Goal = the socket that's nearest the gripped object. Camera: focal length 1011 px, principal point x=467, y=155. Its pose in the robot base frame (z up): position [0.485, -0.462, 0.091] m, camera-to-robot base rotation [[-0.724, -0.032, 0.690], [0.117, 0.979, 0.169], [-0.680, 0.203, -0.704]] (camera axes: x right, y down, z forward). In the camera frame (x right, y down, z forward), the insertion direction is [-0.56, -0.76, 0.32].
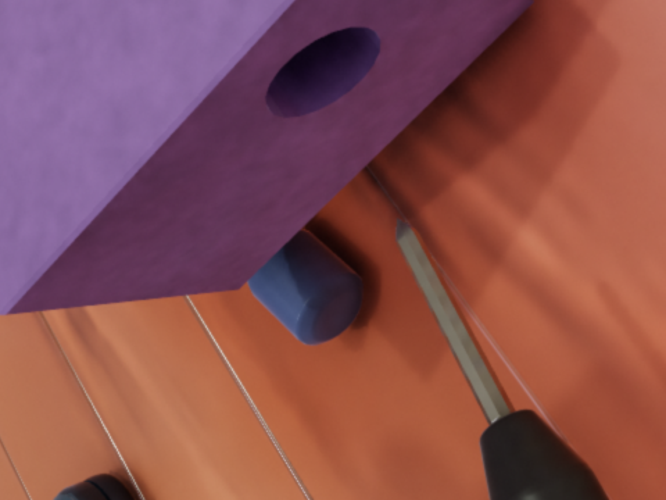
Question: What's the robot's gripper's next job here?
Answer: Tilt the gripped object's tail end 6 degrees right and 9 degrees farther from the camera, pivoting on its leading end. Move the gripped object 2.3 mm right and 2.0 mm closer to the camera. Then slide it straight in.

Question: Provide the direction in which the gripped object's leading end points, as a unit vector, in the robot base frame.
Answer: [0.68, -0.71, -0.18]

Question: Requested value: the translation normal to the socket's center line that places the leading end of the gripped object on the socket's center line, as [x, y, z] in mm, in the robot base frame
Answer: [-2.2, -1.9, -0.3]

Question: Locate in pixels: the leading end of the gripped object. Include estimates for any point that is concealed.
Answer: x=396, y=217

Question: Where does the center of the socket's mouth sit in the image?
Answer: x=324, y=73

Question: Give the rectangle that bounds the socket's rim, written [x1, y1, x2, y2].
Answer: [266, 27, 380, 117]

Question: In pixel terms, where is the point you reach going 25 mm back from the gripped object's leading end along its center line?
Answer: x=520, y=451

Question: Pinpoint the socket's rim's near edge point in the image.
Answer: x=306, y=46

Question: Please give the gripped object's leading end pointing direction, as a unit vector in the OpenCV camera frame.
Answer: [-0.45, -0.76, 0.48]

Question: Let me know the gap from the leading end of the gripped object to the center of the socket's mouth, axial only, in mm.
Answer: 16.0 mm

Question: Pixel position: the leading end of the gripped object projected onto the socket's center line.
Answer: x=412, y=198

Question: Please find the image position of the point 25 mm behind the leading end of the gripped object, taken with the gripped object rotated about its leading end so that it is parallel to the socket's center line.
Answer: x=550, y=439

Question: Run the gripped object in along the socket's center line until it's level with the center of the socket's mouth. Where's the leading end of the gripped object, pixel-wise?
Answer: x=310, y=93
